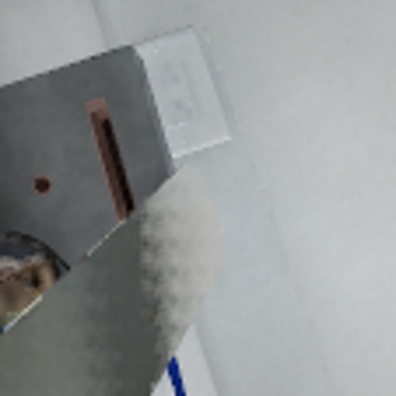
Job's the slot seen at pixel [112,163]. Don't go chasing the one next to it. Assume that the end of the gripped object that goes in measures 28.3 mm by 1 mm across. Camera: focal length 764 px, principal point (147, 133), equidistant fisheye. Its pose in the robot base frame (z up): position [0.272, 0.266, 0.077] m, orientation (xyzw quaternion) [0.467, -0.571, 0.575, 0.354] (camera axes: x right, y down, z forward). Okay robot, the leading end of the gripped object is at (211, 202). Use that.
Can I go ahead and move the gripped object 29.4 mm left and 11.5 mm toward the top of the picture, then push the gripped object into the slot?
No. Swing the gripped object's tail end 10° right and 18° toward the top of the picture, pivoting on its leading end. Then make that move, and push it straight in.

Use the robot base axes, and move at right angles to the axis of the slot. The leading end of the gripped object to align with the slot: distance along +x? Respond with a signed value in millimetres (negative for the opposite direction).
20.2

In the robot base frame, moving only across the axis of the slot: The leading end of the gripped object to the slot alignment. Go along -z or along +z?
-z

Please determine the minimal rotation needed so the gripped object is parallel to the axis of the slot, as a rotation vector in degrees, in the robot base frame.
[16, 0, -14]

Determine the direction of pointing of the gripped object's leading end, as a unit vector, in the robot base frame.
[0.24, -0.93, 0.27]
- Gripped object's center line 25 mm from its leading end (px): (188, 235)
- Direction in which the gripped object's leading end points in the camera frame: [0.29, -0.22, 0.93]

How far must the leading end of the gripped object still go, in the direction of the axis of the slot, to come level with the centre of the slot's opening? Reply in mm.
Hard to tell when looking along the axis: about 9 to 32 mm. A look from the side would settle it.
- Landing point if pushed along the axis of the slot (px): (214, 203)
